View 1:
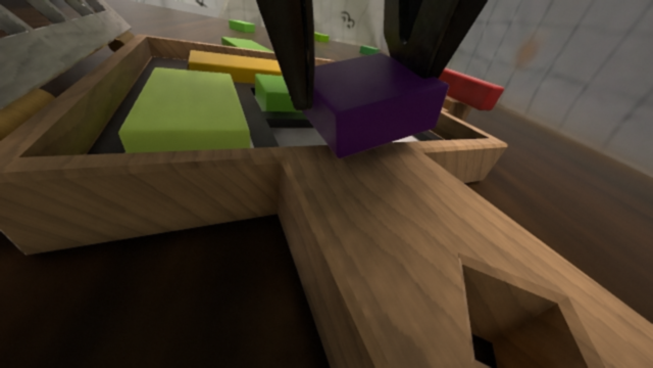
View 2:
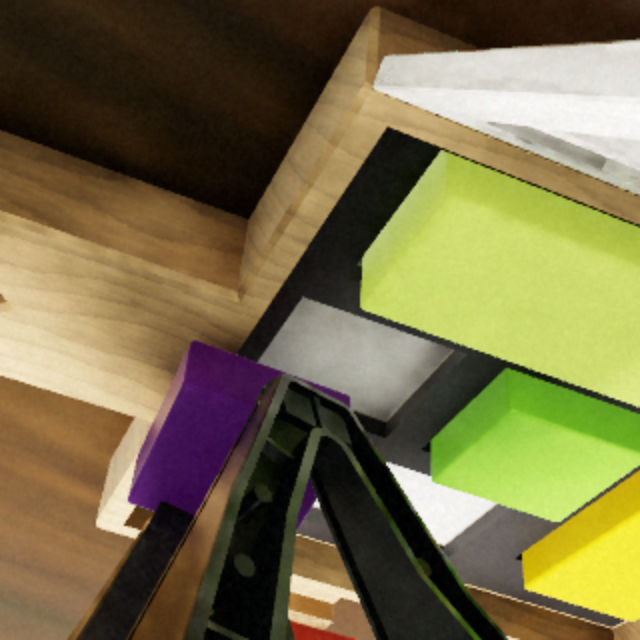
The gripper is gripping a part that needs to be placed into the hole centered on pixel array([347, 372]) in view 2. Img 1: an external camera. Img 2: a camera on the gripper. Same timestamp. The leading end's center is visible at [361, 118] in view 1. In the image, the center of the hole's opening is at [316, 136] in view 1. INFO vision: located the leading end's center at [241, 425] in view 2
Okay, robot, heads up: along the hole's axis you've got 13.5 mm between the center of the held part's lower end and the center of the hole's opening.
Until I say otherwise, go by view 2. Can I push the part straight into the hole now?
Not yet. Tilt the part's rear end 2.6° left and 15.5° away from the camera, pivoting on its leading end. Move the part 16.7 mm right. Then guide it straight in.
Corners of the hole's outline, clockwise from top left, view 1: [265, 118], [336, 119], [374, 156], [286, 162]
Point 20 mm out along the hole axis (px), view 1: [327, 75]
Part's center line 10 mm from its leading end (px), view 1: [363, 80]
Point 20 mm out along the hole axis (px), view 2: [340, 475]
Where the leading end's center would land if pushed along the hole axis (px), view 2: [251, 359]
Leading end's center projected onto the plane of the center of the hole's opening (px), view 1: [349, 160]

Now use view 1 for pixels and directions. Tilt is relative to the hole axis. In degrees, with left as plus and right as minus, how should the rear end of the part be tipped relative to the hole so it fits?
-11.9°

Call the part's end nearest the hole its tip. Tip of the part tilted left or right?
Right

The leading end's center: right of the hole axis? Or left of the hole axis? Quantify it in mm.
Right, 12.2 mm

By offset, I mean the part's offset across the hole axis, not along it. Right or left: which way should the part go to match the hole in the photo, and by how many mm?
Left, 12.2 mm
